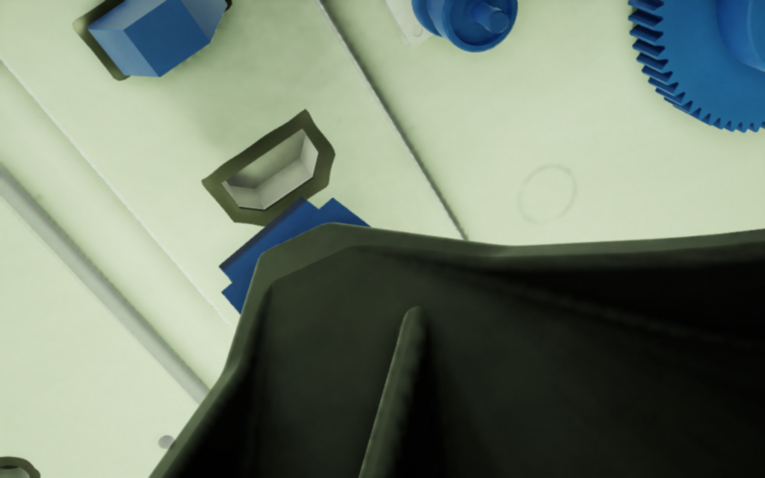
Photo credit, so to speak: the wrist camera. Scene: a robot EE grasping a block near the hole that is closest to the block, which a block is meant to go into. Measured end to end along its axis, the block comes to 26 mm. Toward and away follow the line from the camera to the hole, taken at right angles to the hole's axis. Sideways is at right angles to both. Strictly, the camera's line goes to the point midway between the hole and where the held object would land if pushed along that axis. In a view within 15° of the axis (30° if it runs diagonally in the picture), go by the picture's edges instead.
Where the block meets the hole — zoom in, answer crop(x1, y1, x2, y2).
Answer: crop(80, 80, 390, 390)
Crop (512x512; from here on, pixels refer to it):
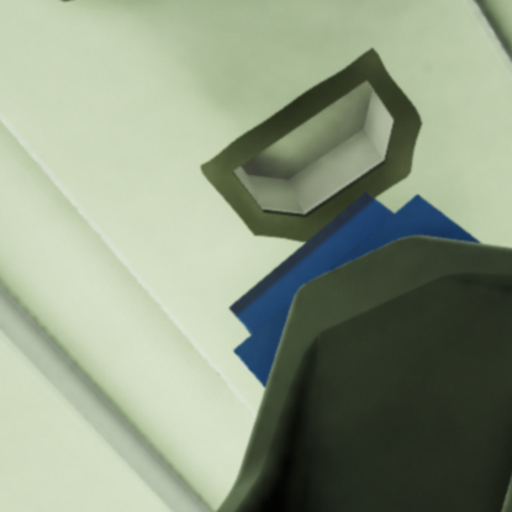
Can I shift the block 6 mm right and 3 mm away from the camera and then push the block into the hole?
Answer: Not yet. Tilt the block's back end 10.6° left, pivoting on its leading end. Then make that move, and slide it straight in.
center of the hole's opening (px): (323, 158)
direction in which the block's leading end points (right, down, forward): [-0.46, -0.34, 0.82]
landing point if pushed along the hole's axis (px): (264, 156)
